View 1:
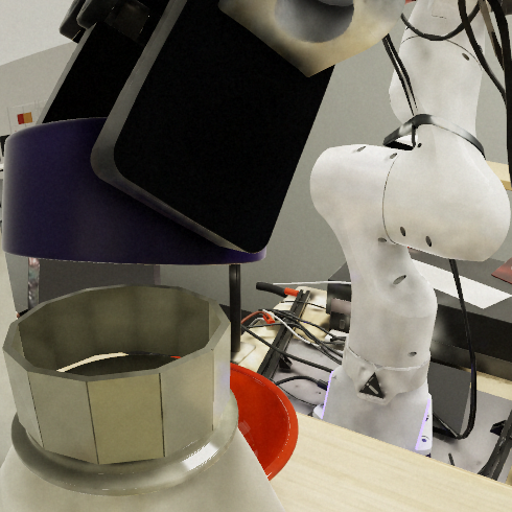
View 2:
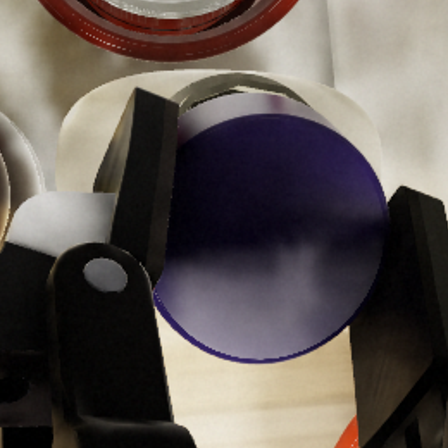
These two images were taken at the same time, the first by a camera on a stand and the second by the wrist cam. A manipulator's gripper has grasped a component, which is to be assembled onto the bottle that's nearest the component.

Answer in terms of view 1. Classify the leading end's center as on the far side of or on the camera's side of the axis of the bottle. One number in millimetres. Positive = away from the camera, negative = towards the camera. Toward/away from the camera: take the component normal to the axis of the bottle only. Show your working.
Leading end at (135, 250), bottle at (114, 322)
Gap along the axis ≈ 10.6 mm
Pushed straight on, it lands at (141, 312)
Its miss has a component of 7.4 px away from the camera
Scale that way ≈ 2.46 px/mm
Offset = 7.4 / 2.46 = 3.0 mm
=> 3.0
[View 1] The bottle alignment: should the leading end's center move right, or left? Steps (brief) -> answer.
Leading end at (135, 250), bottle at (114, 322)
Gap along the axis ≈ 10.6 mm
Pushed straight on, it lands at (141, 312)
Its miss has a component of 27.5 px right
Scale that way ≈ 6.16 px/mm
Offset = 27.5 / 6.16 = 4.5 mm
=> left
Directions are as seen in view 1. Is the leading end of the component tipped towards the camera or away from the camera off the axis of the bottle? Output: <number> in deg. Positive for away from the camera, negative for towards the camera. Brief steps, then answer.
If it were straight, the component would be seen about 74° from end-on
It's seen about 85° from end-on
Its rear end leans 85 - 74 = 11° away from the camera, so its leading end points towards the camera
=> -11
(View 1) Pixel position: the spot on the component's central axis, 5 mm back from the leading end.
(136, 218)
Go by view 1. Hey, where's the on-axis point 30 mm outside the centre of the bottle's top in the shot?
(92, 131)
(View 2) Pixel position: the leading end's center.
(248, 210)
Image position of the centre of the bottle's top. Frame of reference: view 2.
(246, 177)
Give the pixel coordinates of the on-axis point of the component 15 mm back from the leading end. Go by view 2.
(264, 238)
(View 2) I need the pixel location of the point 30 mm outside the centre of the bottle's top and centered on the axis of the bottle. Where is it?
(268, 186)
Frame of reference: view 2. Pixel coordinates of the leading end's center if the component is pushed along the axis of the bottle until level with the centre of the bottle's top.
(241, 206)
